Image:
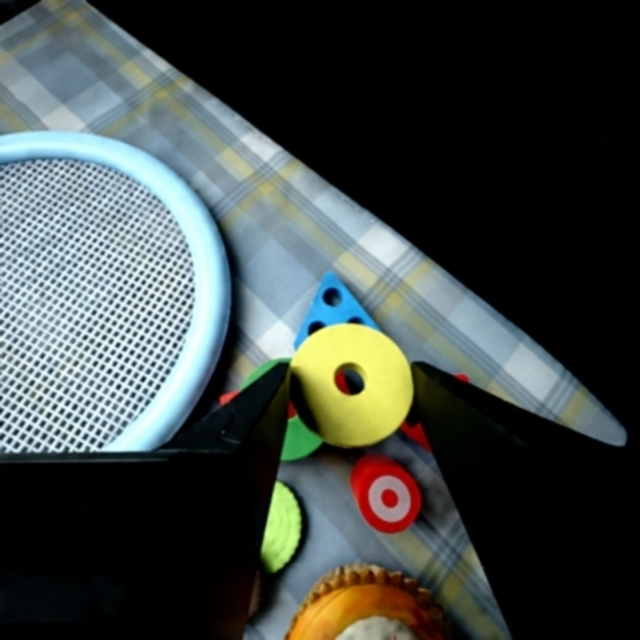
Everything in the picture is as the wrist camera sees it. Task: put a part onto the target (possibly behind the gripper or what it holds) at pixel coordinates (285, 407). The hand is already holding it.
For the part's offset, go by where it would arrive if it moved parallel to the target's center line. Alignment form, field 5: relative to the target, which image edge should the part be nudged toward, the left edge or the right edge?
Left edge
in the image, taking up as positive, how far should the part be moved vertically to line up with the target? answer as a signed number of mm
-9 mm
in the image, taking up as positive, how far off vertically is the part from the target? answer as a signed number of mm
+9 mm
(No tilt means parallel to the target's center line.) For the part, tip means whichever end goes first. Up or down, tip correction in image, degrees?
Up 14°
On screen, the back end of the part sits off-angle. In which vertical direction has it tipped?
Up
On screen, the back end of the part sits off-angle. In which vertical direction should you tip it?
Down
